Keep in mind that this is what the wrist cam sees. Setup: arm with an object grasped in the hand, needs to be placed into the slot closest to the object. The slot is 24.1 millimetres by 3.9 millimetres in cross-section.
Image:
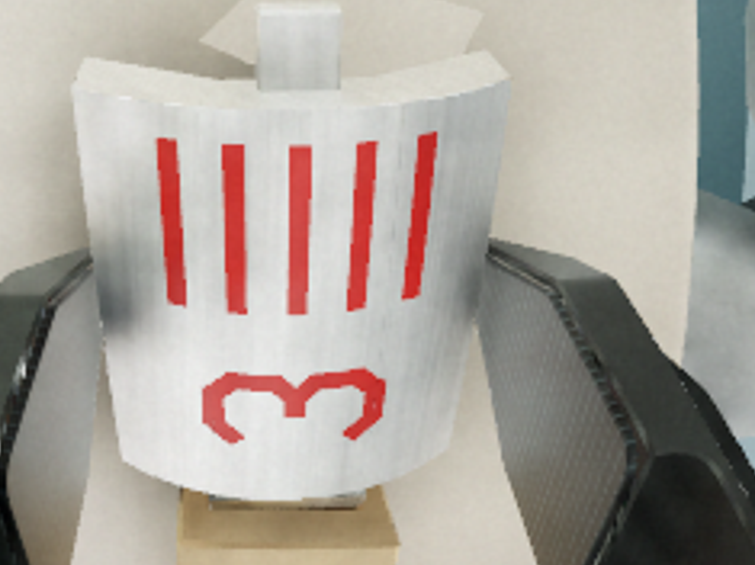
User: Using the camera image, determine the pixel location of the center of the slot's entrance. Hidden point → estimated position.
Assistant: (285, 501)

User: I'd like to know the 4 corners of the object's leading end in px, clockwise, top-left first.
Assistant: (209, 495), (361, 489), (364, 506), (209, 511)

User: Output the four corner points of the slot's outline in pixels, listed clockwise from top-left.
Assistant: (209, 493), (357, 494), (361, 508), (209, 507)

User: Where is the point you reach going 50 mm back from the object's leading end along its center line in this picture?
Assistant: (295, 231)

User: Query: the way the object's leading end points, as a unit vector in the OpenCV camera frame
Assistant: [0.03, 0.89, 0.46]

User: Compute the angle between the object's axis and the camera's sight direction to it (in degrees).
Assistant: 39°

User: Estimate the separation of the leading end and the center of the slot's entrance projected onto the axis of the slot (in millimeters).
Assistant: 2 mm

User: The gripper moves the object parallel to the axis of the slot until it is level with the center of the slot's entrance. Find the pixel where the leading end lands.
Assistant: (285, 509)

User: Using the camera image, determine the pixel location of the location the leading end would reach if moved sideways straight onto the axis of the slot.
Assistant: (286, 493)

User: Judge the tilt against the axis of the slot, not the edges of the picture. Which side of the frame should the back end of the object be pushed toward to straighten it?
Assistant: Right

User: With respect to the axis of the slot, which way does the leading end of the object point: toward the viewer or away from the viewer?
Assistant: away

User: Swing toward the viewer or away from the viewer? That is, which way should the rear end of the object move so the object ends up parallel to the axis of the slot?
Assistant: away

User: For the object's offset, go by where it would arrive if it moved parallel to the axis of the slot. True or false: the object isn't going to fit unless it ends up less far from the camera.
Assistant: False

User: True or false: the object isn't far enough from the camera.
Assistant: True

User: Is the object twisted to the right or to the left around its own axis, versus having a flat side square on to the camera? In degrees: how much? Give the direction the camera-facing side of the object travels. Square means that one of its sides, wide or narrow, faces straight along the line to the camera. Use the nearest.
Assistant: right, 5°

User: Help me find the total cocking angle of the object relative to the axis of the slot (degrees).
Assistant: 14°
